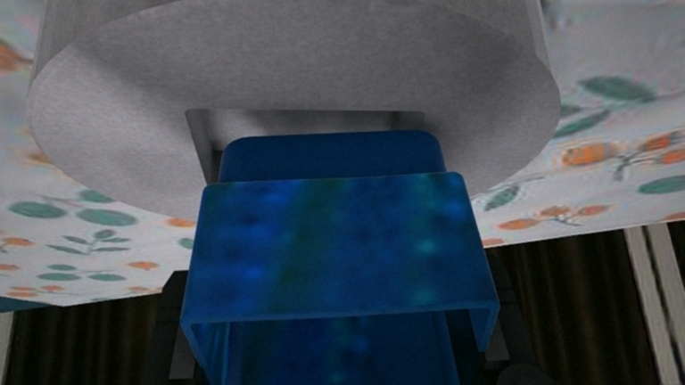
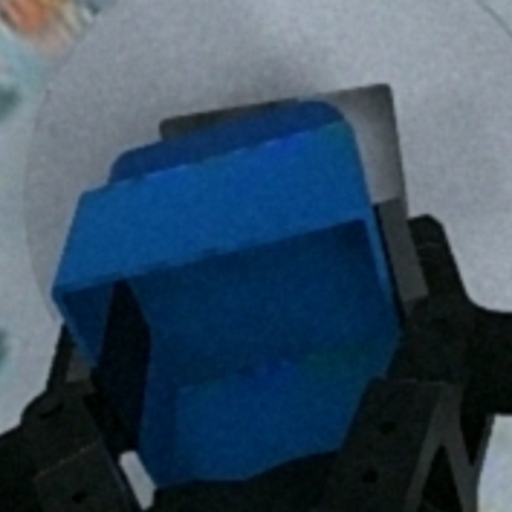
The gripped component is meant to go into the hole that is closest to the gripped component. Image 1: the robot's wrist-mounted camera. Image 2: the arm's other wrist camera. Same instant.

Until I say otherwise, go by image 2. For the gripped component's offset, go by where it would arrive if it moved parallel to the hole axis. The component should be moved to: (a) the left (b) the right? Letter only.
b
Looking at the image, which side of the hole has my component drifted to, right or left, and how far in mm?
Left, 8.7 mm
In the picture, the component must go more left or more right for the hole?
More right
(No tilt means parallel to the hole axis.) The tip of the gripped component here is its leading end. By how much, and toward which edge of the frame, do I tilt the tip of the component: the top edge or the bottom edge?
22° toward the bottom edge
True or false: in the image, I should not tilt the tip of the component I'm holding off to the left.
True
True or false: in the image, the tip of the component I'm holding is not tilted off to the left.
False
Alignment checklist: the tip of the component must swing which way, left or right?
right
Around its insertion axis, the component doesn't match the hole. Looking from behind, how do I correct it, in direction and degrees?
Clockwise by 6°
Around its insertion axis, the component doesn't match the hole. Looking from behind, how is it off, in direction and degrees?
Counter-clockwise by 6°
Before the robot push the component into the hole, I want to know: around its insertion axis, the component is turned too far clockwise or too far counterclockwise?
Too far counterclockwise
